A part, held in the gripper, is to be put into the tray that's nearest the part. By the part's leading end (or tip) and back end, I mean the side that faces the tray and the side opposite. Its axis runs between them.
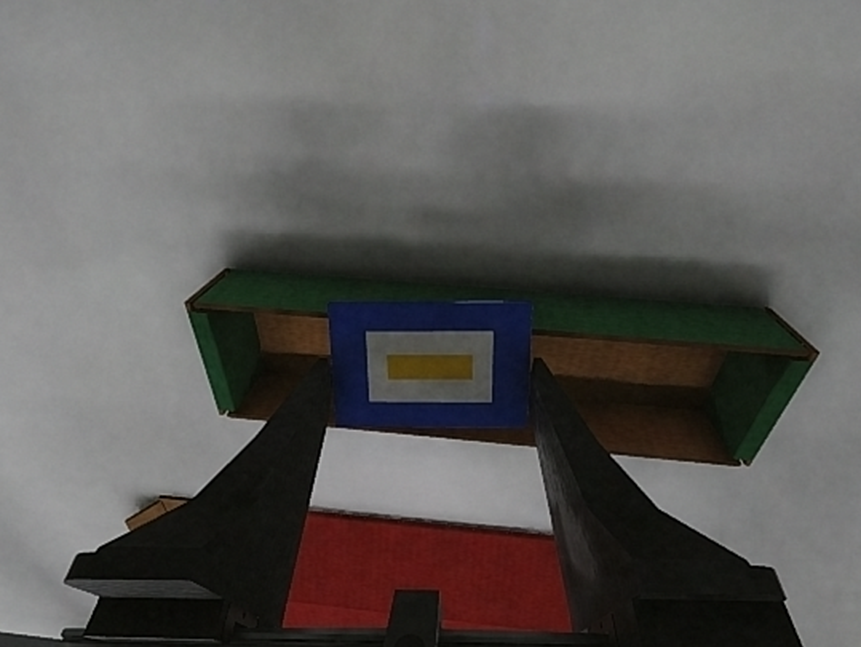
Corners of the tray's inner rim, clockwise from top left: (204, 307), (795, 354), (731, 462), (235, 414)
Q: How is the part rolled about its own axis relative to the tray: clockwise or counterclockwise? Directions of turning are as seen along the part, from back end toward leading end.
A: Counterclockwise
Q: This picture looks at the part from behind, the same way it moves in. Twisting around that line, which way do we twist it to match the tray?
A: Clockwise.
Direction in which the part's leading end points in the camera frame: [0.04, -0.24, 0.97]
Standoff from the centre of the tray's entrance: 11 mm
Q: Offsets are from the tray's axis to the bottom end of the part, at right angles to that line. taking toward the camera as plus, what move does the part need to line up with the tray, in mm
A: -18 mm
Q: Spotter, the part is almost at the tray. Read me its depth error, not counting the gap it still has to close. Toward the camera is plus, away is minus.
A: +18 mm
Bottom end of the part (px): (430, 364)
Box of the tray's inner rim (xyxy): [204, 307, 795, 462]
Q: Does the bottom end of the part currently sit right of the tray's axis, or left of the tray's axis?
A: Left
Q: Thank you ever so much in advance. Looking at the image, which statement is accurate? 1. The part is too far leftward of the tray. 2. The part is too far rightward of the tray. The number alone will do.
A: 1
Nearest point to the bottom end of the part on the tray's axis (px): (479, 407)
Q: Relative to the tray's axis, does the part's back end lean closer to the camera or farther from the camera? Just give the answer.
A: Closer
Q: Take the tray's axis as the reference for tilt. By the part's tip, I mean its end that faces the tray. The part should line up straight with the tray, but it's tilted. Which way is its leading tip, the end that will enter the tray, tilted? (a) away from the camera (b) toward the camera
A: a
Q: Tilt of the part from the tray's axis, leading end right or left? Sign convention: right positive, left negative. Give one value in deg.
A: -2
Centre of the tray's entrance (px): (480, 388)
